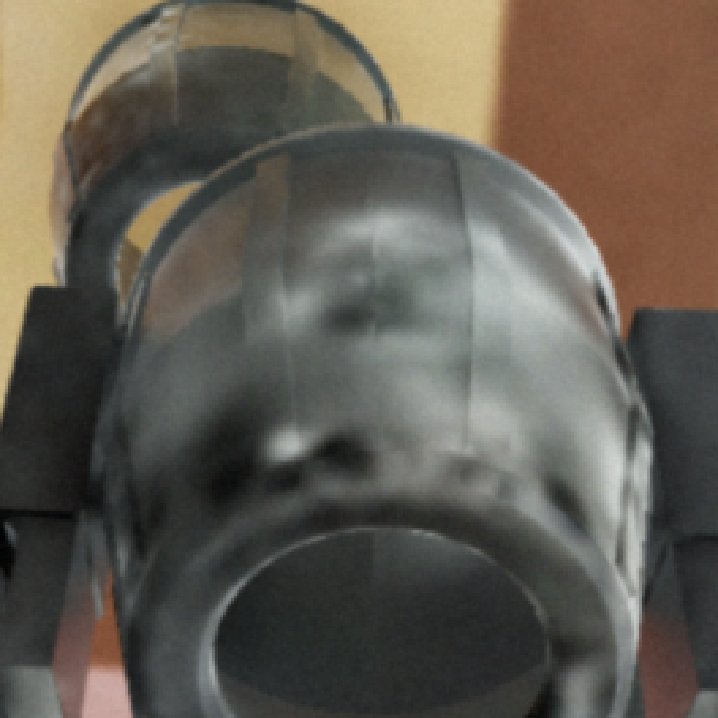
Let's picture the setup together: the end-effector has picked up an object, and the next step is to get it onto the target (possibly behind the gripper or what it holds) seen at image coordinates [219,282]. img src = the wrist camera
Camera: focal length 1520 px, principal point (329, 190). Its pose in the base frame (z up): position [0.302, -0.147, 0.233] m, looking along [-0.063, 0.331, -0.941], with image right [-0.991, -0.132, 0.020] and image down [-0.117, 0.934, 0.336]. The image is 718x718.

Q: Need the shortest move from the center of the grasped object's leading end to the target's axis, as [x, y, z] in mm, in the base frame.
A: [15.0, 4.9, 0.0]
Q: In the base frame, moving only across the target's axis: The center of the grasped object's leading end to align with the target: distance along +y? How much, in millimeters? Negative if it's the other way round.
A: 4.9
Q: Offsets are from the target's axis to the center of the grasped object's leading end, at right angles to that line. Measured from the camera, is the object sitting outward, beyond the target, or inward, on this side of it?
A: Inward
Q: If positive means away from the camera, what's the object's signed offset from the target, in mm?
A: -3.2 mm
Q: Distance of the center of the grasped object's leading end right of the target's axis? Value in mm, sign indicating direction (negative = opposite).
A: 15.5
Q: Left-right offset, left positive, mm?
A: -15.5 mm
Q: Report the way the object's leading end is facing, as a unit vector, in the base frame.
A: [-0.02, -0.06, -1.00]
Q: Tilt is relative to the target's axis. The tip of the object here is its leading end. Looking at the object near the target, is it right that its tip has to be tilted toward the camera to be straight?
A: No
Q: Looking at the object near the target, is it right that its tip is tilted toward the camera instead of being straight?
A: Yes
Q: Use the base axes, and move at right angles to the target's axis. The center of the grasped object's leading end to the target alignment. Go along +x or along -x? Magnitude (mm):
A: +x, 15.0 mm
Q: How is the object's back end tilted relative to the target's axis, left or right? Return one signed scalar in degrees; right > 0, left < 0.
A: -2
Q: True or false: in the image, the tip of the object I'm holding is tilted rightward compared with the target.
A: True
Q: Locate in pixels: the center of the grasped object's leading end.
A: (370, 350)
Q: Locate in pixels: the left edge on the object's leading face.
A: (124, 345)
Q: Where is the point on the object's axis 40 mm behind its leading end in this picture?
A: (378, 623)
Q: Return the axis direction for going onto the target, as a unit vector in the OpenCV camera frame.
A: [-0.02, -0.34, 0.94]
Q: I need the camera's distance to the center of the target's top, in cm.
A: 16.8 cm
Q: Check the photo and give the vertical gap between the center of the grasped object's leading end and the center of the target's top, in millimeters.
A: 23.6 mm
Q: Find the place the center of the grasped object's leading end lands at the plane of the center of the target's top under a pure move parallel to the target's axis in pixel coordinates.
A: (360, 257)
